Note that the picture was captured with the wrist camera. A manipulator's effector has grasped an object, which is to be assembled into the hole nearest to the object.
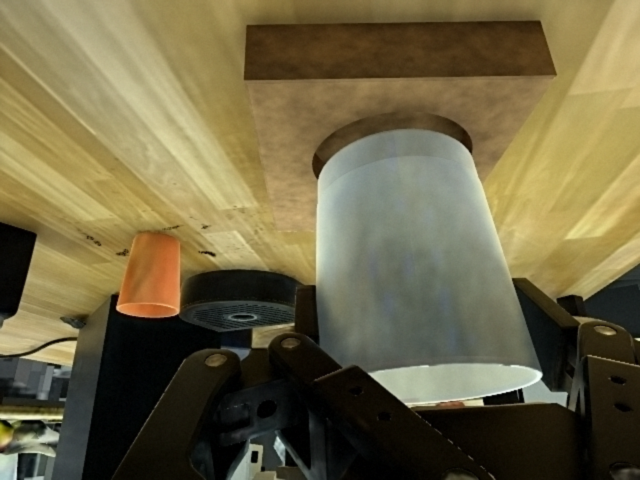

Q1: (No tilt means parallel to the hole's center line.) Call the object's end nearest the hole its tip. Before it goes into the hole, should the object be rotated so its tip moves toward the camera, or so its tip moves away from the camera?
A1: It should be rotated so its tip moves toward the camera.
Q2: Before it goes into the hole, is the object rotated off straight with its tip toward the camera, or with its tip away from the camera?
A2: It's rotated with its tip away from the camera.
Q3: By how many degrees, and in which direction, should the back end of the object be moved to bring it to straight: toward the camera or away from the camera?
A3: 5°, away from the camera
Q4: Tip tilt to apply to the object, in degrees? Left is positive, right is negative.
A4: -2°
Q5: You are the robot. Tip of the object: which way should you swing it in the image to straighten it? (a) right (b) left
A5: a
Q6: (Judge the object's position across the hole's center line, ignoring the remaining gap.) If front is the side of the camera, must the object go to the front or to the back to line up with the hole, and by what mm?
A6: To the back, 4.4 mm.
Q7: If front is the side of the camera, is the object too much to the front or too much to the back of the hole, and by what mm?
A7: Too much to the front, 4.4 mm.
